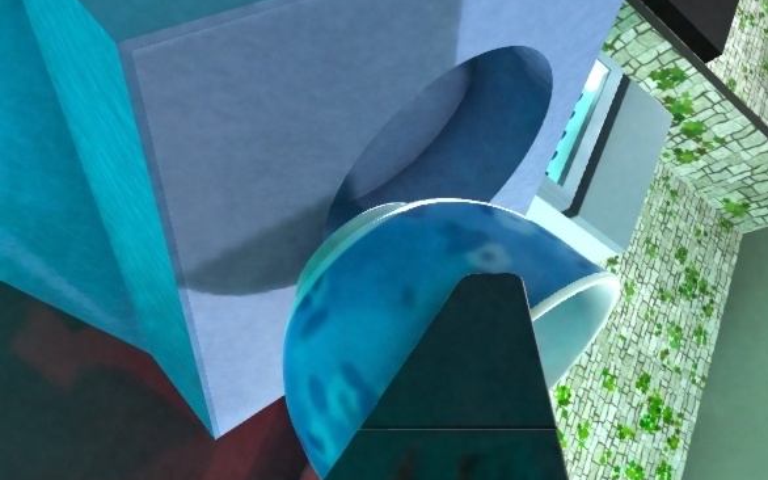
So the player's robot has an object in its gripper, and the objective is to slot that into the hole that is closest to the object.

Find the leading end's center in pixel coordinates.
x=361, y=261

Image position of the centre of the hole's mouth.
x=446, y=173

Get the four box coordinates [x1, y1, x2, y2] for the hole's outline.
[322, 46, 552, 279]

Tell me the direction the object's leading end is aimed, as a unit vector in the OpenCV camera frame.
[-0.67, -0.68, 0.31]

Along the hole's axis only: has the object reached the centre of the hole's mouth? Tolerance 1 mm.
no

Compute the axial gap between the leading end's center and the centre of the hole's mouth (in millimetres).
7.6

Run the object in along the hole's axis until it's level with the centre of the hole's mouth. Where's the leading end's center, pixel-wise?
x=342, y=240

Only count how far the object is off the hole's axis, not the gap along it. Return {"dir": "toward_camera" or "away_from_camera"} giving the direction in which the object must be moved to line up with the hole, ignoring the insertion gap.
{"dir": "away_from_camera"}

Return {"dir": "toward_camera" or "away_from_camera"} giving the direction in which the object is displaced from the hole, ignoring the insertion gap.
{"dir": "toward_camera"}

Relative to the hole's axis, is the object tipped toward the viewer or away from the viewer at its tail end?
toward
